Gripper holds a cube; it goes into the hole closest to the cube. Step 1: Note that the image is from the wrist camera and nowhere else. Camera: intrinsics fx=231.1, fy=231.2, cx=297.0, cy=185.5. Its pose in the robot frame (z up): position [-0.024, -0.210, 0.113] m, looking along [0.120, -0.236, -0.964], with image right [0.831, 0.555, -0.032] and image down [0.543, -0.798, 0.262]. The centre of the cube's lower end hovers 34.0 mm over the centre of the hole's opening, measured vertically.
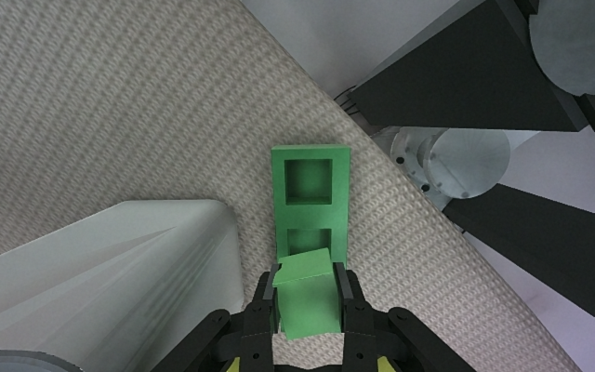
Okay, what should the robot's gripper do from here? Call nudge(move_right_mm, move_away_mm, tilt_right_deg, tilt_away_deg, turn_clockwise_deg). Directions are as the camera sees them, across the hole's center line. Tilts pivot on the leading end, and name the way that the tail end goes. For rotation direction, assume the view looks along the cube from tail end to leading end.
nudge(0.8, -2.1, 0, 8, 13)
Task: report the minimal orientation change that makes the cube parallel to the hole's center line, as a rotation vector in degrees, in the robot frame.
[6, 5, 0]
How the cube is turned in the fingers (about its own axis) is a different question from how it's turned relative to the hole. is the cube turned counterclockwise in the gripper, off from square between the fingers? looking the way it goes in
yes
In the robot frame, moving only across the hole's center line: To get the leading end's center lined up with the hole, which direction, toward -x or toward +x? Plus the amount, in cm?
-x, 0.1 cm
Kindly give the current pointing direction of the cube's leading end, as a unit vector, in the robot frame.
[0.08, -0.11, -0.99]
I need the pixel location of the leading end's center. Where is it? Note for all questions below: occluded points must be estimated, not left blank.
(309, 275)
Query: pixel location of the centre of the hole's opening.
(309, 248)
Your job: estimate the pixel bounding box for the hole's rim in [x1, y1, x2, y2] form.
[286, 228, 331, 267]
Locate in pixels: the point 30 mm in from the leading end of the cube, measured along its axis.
(309, 300)
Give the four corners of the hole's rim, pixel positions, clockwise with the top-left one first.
(286, 228), (331, 228), (330, 267), (288, 267)
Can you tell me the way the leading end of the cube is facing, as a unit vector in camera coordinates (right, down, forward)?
[0.04, -0.12, 0.99]
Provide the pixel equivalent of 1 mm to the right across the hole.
1.2
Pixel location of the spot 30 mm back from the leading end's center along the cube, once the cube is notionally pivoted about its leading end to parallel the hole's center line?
(309, 307)
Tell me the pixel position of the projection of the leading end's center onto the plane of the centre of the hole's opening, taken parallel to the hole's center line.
(308, 250)
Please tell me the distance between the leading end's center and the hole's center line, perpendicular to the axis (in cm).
0.2 cm
